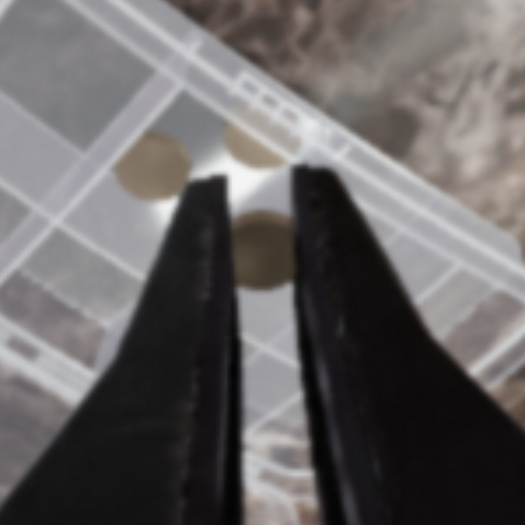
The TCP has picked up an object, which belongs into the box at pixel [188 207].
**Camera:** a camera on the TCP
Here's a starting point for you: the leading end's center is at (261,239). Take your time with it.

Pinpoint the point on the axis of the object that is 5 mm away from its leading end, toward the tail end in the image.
(262,260)

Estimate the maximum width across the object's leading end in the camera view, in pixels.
88

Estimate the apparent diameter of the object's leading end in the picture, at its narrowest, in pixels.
68

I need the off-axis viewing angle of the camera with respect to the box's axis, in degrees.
36

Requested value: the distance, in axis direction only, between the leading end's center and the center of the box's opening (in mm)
3.4

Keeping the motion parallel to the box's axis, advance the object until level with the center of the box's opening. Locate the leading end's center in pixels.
(262,225)

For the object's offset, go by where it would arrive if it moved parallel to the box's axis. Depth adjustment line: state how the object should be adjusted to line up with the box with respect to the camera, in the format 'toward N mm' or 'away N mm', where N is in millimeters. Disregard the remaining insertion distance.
toward 1.6 mm

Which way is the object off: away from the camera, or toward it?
away

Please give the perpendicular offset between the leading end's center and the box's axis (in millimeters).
10.5
